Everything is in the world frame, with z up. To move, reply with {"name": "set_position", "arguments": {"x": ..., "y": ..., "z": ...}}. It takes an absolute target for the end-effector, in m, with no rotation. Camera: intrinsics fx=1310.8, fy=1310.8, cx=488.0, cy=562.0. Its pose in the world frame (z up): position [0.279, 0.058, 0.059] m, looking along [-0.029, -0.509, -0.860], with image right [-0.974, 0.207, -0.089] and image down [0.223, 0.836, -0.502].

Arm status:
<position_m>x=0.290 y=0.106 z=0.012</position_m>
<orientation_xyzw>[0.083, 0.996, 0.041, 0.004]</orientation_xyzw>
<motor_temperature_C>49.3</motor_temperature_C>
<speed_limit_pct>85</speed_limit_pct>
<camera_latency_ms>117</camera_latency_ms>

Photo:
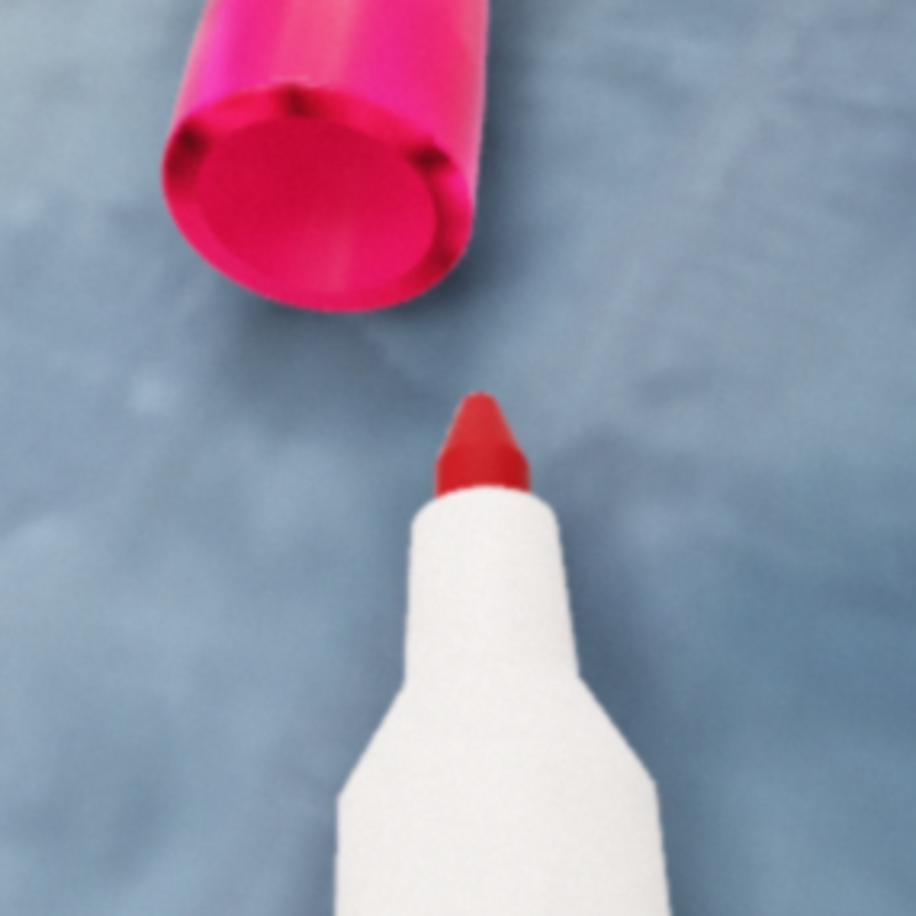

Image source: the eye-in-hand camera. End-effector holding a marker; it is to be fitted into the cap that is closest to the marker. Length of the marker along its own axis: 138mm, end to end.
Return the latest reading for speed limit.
85%
